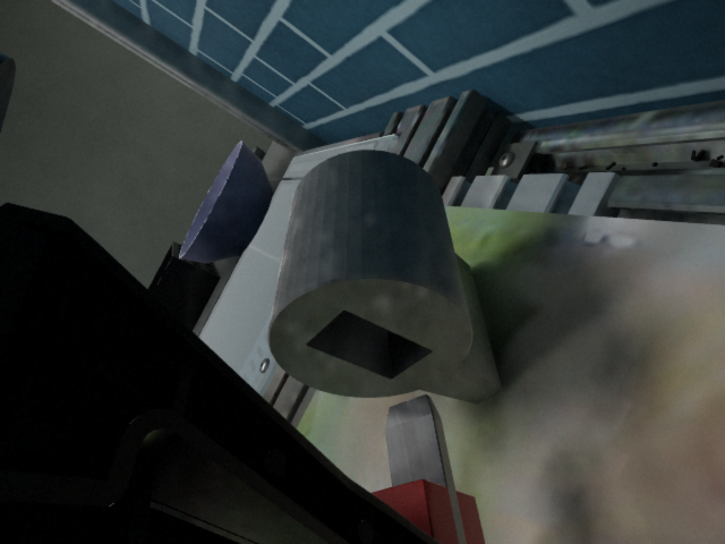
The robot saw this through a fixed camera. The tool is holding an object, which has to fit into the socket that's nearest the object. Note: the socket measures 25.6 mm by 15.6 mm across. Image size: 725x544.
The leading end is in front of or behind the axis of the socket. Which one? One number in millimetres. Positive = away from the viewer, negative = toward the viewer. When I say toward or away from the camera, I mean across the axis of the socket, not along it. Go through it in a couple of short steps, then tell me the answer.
Leading end at (409, 401), socket at (370, 348)
Gap along the axis ≈ 11.0 mm
Pushed straight in, it lands at (405, 359)
Its miss has a component of 13.1 px away from the viewer
Scale that way ≈ 2.4 px/mm
Offset = 13.1 / 2.4 = 5.5 mm
So: +5.5

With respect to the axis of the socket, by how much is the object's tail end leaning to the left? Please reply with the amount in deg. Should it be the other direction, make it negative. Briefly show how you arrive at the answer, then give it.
Leading end at (409, 401)
20 mm back along its center line: (425, 500)
If it were straight, that would be at (417, 498)
The difference has a component of 7.6 px to the right
At about 5.23 px/mm, that's 7.6 / 5.23 = 1.5 mm
Its tail end leans asin(1.5 / 20) = 4° that way, so its leading end points to the left
So: -4

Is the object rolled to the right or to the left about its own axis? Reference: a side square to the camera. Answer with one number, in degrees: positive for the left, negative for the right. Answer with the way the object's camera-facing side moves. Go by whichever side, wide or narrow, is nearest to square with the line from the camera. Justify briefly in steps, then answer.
Across its leading end, its midline runs from (389, 408) to (429, 394)
Square to the camera, that would run from (386, 404) to (432, 398)
So it's rolled about 27° to the left
So: +27

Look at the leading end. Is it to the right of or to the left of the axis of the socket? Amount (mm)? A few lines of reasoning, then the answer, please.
Leading end at (409, 401), socket at (370, 348)
Gap along the axis ≈ 11.0 mm
Pushed straight in, it lands at (405, 359)
Its miss has a component of 34.7 px to the right
Scale that way ≈ 4.22 px/mm
Offset = 34.7 / 4.22 = 8.2 mm
So: 8.2 mm right

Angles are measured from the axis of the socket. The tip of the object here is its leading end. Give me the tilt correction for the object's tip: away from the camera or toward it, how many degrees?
Away from the camera, 6°

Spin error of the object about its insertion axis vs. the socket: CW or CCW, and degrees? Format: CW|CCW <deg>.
CW 18

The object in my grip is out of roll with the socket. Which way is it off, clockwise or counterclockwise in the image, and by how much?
Clockwise, by 18°.

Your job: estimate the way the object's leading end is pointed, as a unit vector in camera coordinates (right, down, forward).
[-0.08, -0.77, 0.64]

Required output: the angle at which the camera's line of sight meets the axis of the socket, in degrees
55

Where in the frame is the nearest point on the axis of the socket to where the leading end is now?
(370, 390)
